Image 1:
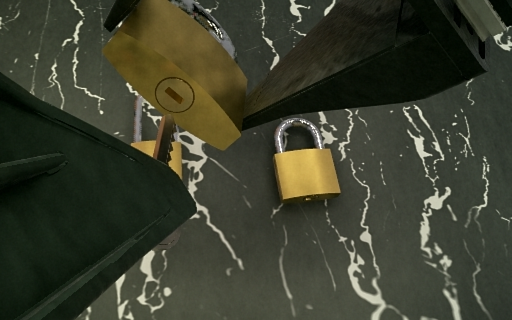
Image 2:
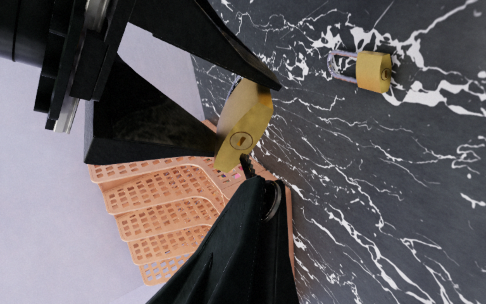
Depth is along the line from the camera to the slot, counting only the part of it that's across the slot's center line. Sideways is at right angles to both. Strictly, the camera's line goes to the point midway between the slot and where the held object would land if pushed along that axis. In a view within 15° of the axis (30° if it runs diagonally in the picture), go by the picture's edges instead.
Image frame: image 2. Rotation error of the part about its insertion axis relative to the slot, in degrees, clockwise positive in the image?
+10

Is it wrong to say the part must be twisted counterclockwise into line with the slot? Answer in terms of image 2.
No

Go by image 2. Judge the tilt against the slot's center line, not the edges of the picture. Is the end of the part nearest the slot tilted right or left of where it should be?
left

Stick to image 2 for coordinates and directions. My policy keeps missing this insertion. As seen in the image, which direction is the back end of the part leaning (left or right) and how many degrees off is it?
Right, 12 degrees

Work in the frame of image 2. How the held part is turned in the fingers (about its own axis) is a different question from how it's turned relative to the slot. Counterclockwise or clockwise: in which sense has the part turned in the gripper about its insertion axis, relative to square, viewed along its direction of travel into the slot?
Clockwise

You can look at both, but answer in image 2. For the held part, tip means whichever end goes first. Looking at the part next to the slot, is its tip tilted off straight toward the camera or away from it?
Its tip is tilted off away from the camera.

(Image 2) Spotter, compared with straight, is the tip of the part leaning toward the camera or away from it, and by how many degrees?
Away from the camera, 4°

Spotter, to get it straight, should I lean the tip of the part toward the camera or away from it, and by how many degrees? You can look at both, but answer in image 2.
Toward the camera, 4°
